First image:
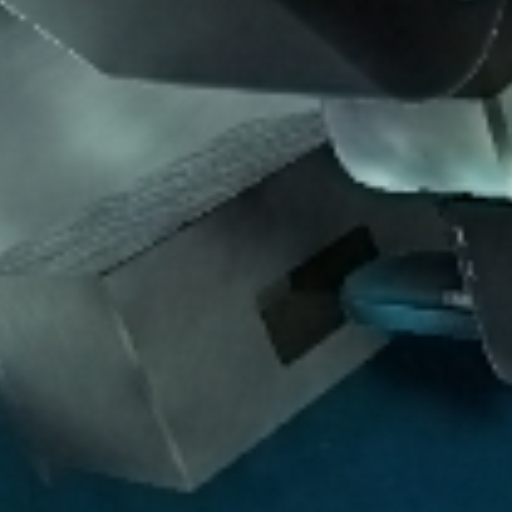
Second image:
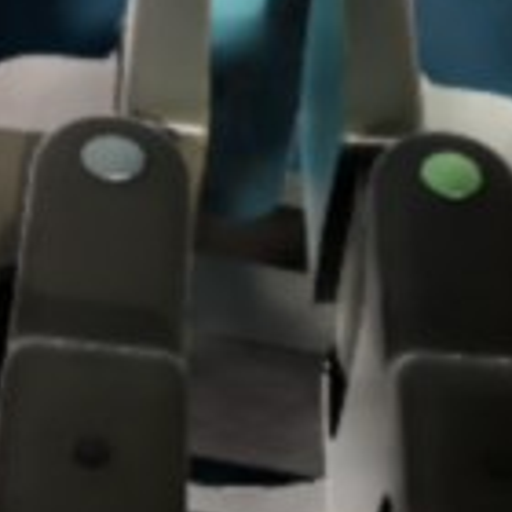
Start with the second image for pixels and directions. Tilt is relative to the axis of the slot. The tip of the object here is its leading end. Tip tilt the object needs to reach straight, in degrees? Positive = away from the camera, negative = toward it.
+6°

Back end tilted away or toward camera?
away

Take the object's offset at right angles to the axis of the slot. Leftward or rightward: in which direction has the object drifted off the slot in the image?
Leftward

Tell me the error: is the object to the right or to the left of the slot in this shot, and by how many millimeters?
To the left, 2 millimeters

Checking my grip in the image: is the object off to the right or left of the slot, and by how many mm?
Left, 2 mm
